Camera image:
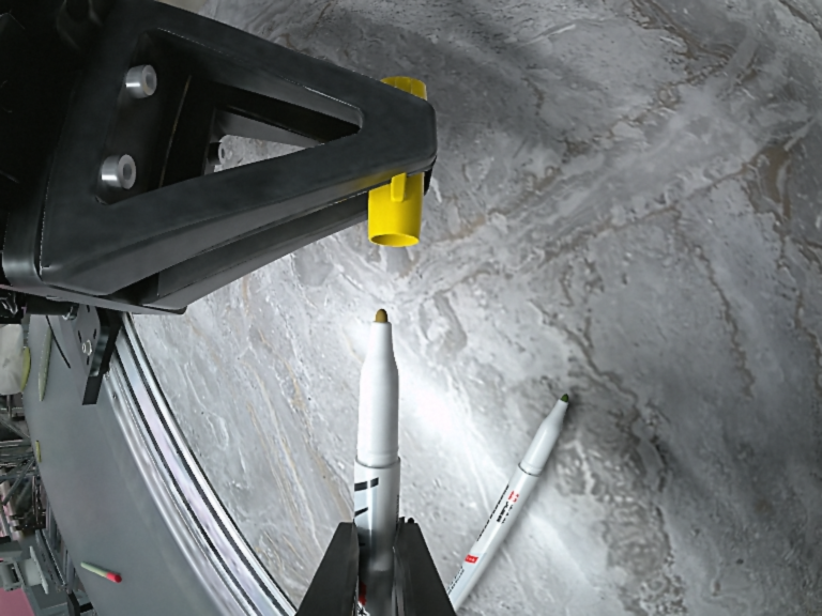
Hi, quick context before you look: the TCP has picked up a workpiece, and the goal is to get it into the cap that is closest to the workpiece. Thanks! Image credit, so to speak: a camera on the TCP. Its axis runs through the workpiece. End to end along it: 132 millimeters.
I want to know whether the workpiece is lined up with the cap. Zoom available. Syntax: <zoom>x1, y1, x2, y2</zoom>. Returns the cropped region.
<zoom>220, 130, 550, 460</zoom>
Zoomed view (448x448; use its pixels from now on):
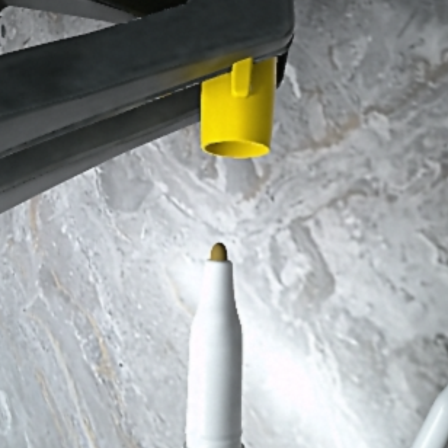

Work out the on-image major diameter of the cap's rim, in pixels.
61 px

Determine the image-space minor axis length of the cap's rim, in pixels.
15 px

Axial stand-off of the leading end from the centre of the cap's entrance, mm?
15.0 mm

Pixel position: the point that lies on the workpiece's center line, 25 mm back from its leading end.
[214, 403]

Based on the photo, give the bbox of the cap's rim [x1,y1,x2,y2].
[205, 141, 265, 157]

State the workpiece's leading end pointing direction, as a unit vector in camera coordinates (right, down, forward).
[0.04, -1.00, -0.06]

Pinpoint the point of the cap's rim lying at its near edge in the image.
[236, 141]

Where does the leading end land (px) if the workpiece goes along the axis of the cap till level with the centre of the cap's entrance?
[223, 143]

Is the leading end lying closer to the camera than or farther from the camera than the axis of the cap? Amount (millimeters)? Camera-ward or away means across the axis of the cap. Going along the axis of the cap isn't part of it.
Closer, 3.3 mm

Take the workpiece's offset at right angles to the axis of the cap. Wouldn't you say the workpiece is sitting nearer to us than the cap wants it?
Yes

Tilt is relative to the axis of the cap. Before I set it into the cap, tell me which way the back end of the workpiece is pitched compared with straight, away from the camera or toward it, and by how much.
Away from the camera by 9°

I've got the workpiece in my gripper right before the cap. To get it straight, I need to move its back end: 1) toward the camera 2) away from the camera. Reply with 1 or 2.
1

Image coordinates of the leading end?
[219, 242]
